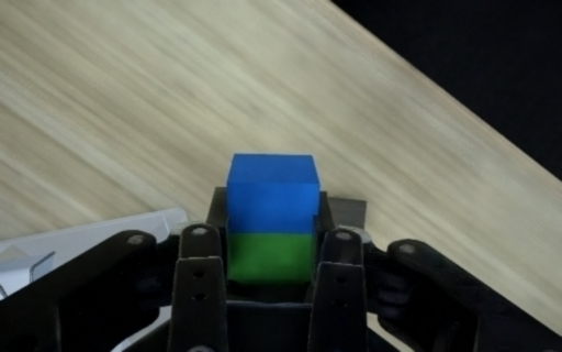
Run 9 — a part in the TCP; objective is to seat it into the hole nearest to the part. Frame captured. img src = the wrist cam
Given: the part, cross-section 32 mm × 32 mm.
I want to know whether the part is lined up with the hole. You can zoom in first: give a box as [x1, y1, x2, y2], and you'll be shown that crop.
[140, 110, 350, 320]
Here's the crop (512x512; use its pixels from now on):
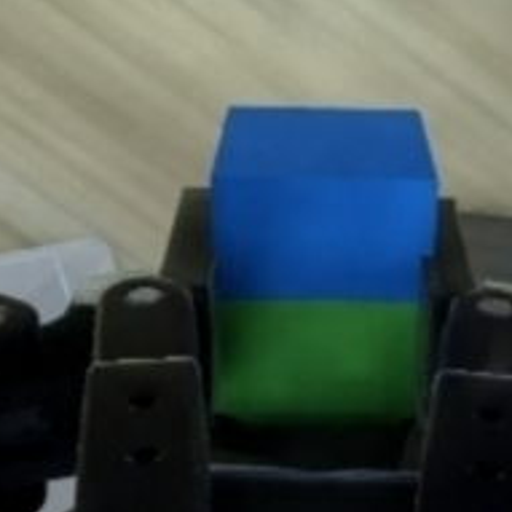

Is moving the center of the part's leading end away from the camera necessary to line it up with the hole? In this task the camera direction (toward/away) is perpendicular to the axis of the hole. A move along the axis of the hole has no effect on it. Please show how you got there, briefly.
Leading end at x=318, y=384, hole at x=315, y=406
Gap along the axis ≈ 3.0 mm
Pushed straight in, it lands at x=318, y=400
Its miss has a component of 5.9 px away from the camera
Scale that way ≈ 3.15 px/mm
Offset = 5.9 / 3.15 = 1.9 mm
=> No

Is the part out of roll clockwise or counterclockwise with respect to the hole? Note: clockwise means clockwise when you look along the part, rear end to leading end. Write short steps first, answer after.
Across its leading end, its midline runs from x=238, y=383 to x=398, y=386
Matched to the hole, that would run from x=241, y=373 to x=397, y=396
So it's rolled about 14° counterclockwise
=> Counterclockwise

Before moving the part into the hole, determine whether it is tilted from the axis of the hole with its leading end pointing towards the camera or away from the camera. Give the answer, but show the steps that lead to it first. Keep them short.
If it were straight, the part would be seen about 60° from end-on
It's seen about 58° from end-on
Its rear end leans 60 - 58 = 2° towards the camera, so its leading end points away from the camera
=> Away
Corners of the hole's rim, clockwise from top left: x=250, y=348, x=427, y=371, x=395, y=477, x=187, y=445
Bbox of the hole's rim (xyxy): [187, 348, 427, 477]
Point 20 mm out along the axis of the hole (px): x=318, y=296
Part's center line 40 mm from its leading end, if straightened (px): x=323, y=157
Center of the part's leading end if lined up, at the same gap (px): x=316, y=390
